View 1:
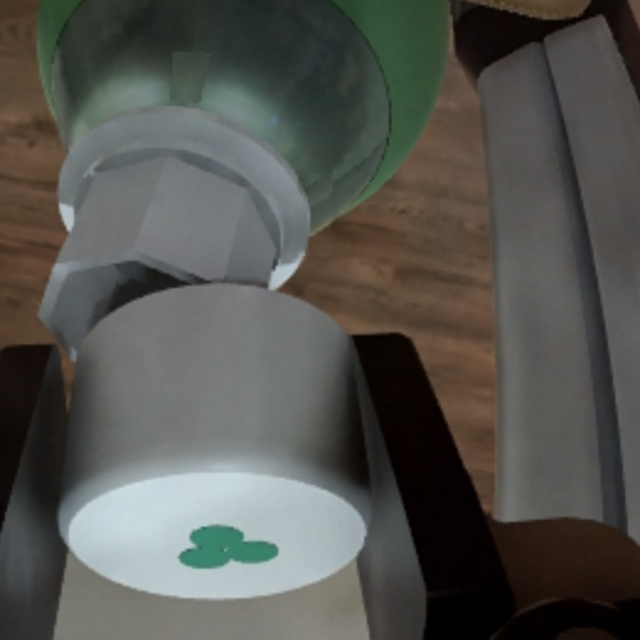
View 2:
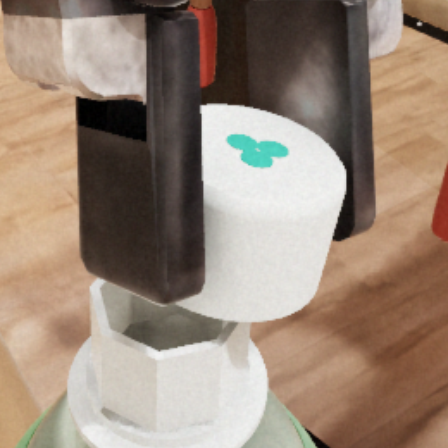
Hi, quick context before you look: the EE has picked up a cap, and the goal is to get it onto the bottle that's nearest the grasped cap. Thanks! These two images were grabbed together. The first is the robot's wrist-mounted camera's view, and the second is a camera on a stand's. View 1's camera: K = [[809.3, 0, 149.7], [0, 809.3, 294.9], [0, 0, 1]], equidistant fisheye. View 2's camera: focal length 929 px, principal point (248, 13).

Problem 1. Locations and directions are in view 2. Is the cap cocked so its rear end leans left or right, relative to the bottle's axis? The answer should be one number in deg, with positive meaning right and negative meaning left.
10
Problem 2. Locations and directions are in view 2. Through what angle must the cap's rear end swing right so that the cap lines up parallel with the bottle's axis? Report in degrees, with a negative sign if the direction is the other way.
-10
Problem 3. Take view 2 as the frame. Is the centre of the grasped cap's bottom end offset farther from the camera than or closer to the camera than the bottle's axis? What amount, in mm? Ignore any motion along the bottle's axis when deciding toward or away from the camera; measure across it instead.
4.4 mm farther
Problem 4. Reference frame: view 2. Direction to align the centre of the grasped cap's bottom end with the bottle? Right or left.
left
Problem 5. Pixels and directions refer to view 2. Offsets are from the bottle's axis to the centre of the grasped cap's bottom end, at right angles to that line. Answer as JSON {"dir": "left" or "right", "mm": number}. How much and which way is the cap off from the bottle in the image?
{"dir": "right", "mm": 7.9}
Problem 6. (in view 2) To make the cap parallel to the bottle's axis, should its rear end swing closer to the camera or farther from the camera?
closer
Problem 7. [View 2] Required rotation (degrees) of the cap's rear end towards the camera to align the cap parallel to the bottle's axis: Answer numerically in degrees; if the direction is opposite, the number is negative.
8
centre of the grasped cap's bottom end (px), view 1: (216, 381)
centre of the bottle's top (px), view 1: (143, 332)
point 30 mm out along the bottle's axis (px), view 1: (55, 582)
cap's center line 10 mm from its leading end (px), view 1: (217, 463)
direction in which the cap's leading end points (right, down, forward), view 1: [0.04, -0.73, 0.68]
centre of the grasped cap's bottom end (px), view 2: (224, 255)
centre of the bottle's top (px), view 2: (171, 294)
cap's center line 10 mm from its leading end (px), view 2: (238, 200)
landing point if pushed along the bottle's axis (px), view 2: (223, 274)
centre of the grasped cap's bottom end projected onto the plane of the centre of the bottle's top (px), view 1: (223, 354)
